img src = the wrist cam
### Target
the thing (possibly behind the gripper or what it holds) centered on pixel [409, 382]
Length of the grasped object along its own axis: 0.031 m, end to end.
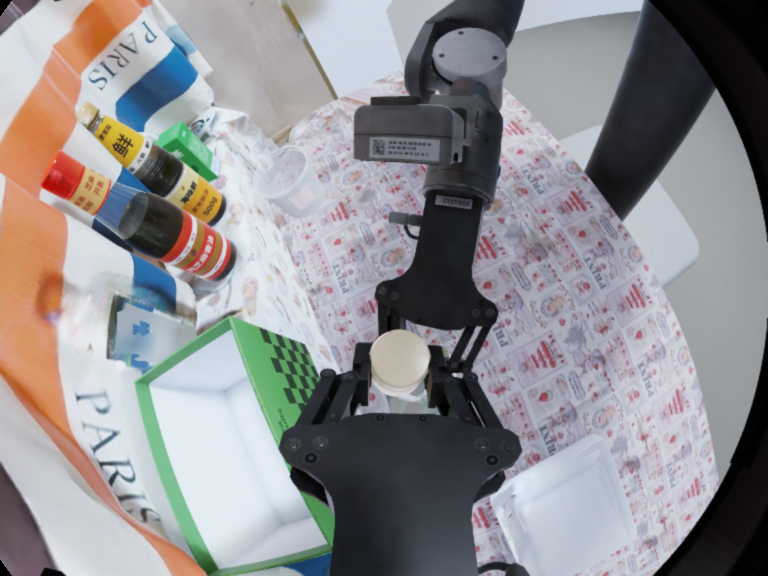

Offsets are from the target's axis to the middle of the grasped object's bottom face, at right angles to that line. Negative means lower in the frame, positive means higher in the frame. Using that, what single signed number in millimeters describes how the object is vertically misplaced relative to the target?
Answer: +6.8 mm
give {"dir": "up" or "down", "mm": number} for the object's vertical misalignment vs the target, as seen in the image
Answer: {"dir": "up", "mm": 6.8}
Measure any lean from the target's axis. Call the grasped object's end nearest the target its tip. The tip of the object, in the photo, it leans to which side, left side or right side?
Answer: left
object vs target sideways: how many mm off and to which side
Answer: 4.9 mm, left
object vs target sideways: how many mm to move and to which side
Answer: 4.9 mm, right
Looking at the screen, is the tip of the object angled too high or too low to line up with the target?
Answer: Too low
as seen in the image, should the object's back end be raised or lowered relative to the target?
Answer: it should be lowered.
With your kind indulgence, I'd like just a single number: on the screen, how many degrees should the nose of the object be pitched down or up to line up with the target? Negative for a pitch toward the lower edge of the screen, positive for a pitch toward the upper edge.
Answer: +11°
